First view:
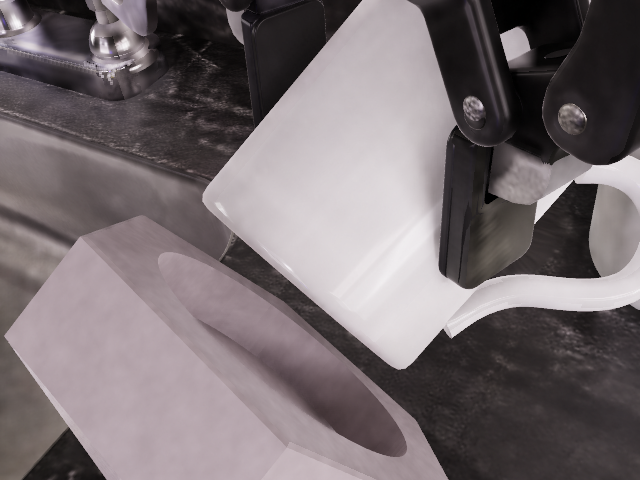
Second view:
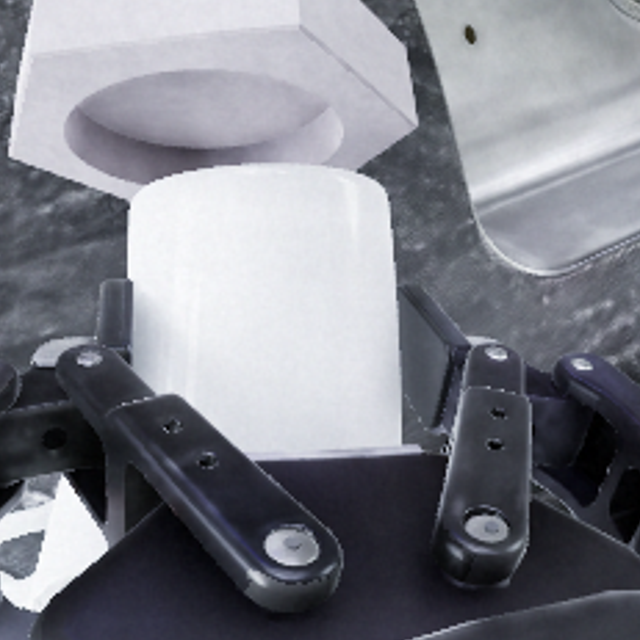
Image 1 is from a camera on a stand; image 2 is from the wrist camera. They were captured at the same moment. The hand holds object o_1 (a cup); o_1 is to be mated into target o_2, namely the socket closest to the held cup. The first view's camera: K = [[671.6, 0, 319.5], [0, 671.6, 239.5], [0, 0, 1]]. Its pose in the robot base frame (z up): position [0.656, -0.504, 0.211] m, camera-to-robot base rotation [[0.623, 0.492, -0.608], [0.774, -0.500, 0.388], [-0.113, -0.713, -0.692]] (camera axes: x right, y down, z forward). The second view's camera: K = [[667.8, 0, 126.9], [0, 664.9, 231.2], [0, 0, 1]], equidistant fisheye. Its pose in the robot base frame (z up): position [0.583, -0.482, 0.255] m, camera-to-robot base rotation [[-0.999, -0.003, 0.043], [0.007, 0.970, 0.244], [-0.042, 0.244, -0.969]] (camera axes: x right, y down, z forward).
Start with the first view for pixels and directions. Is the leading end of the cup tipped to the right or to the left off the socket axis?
left

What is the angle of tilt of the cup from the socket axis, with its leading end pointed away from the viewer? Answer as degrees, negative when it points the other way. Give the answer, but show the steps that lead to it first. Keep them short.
Leading end at (299, 286)
50 mm back along its center line: (426, 137)
If it were straight, that would be at (423, 128)
The difference has a component of 3.7 px away from the viewer
At about 0.7 px/mm, that's 3.7 / 0.7 = 5.3 mm
Its rear end leans asin(5.3 / 50) = 6° that way, so its leading end points toward the viewer
Answer: -6

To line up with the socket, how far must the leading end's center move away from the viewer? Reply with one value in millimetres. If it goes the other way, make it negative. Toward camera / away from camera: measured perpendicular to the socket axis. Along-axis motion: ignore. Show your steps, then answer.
The first view: leading end at (299, 286), socket at (285, 347)
The second view: leading end at (258, 197), socket at (203, 141)
Let g be the gap along the axis, d the offset away from the first view's camera, and s the offset to the right in the first view
s ≈ -6.4 mm
In the first view it looks 13.9 mm out along the axis: 0.98 g + 0.2 d = 13.9
In the second view it looks 14.4 mm across the axis (right is positive): 0.52 d - 0.85 s = 14.4
Solving: g = 10.7 mm, d = 17.2 mm
Answer: -17.2
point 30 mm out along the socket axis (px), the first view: (368, 242)
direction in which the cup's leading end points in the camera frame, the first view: [-0.65, 0.76, -0.06]
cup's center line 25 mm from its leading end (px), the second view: (261, 294)
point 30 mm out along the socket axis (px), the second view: (202, 258)
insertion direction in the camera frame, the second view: [0.04, -0.95, 0.30]
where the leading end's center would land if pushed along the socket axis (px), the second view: (257, 160)
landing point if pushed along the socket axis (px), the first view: (272, 319)
